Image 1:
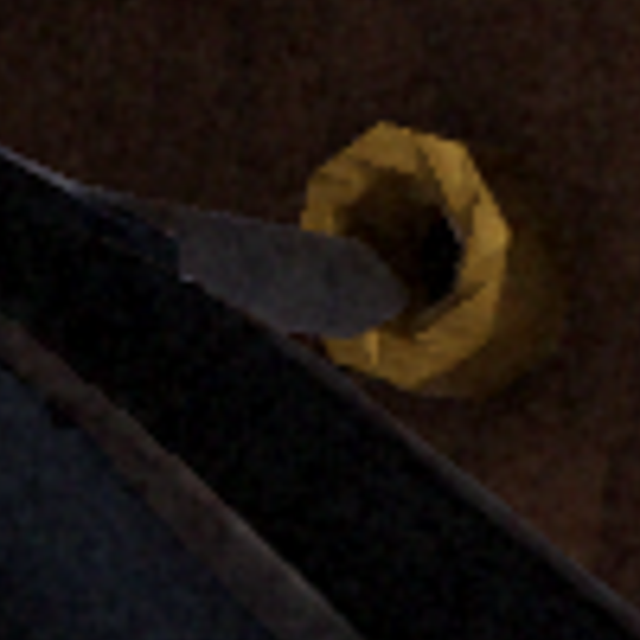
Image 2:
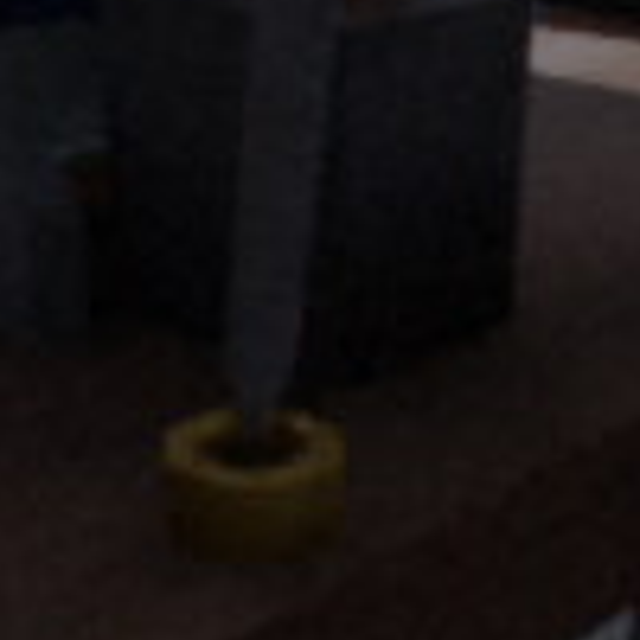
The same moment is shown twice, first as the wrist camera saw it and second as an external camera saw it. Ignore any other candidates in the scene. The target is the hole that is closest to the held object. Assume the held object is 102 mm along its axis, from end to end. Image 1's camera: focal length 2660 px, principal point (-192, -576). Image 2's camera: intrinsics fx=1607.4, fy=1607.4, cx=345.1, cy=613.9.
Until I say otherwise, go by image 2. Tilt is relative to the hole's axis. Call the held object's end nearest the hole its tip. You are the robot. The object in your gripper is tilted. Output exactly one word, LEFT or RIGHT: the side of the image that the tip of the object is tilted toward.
LEFT
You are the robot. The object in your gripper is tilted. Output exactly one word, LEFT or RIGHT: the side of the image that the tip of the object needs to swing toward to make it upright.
RIGHT
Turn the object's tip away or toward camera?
toward
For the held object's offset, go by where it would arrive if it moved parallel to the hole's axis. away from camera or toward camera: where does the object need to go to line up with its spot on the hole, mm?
away from camera, 3 mm
